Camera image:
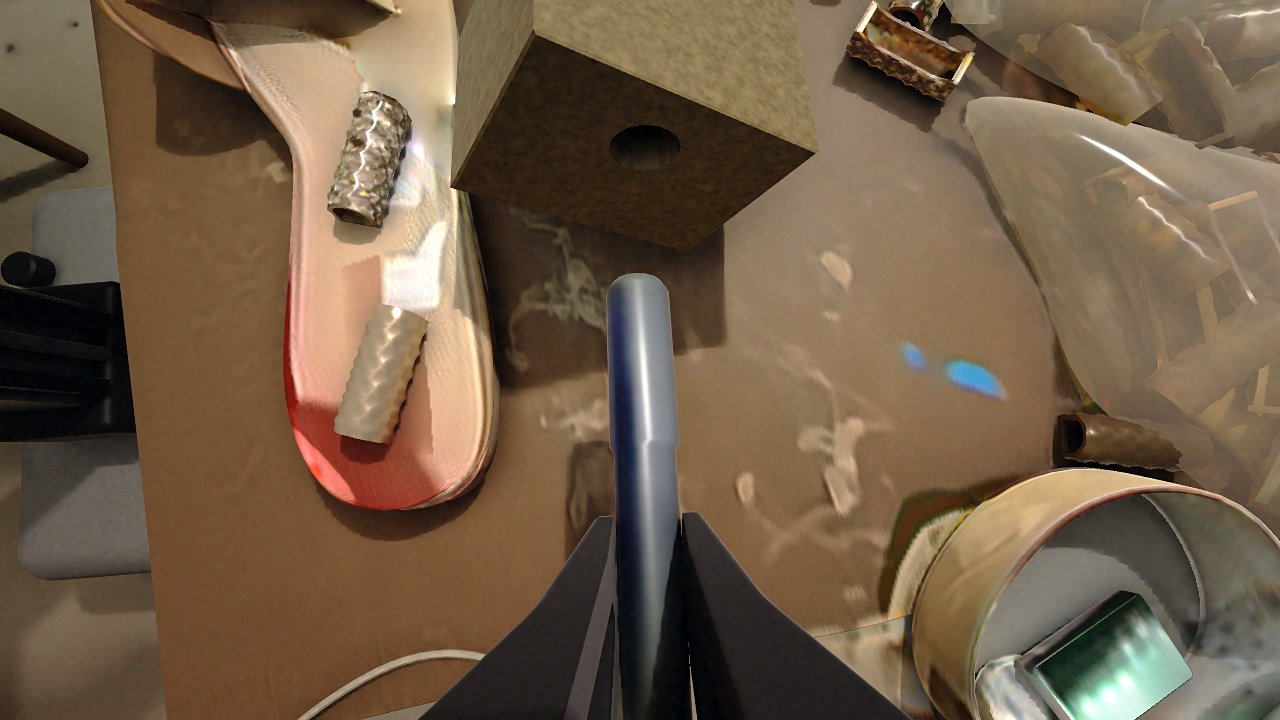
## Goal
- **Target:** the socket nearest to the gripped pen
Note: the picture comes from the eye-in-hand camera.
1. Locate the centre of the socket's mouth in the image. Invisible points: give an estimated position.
(644, 148)
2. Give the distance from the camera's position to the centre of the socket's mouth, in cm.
13.6 cm
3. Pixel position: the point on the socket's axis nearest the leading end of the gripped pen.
(651, 262)
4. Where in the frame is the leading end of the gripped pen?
(637, 283)
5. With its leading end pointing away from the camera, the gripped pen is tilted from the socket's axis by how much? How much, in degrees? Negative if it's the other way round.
1
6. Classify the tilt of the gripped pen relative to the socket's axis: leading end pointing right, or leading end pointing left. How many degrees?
0°
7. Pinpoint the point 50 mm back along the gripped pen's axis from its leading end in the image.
(648, 531)
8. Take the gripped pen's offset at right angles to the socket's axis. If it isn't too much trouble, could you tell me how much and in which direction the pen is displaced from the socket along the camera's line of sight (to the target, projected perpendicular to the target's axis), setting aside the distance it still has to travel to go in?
9.0 mm away from the camera
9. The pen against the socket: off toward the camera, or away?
away
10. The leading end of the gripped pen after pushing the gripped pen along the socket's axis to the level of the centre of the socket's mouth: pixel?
(631, 176)
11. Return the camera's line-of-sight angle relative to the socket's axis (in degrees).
52°
